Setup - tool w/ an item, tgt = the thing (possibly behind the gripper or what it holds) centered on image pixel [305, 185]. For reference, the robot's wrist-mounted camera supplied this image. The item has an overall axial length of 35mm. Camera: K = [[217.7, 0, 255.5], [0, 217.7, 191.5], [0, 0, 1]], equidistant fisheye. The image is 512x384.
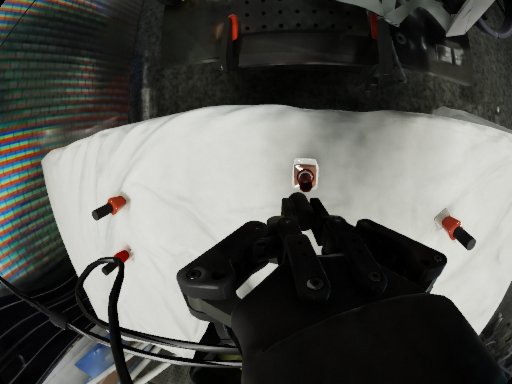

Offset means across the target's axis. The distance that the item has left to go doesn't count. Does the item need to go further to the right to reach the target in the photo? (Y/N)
Y

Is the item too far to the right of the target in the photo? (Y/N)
N

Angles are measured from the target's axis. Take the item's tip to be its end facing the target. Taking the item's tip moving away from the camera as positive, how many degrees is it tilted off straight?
-4°

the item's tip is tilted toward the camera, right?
yes

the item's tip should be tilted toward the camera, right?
no

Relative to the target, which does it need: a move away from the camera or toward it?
toward

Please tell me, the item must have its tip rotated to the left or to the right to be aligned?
To the right.

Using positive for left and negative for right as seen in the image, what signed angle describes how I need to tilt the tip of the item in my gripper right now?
-11°

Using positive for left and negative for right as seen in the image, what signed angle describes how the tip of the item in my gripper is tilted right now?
11°
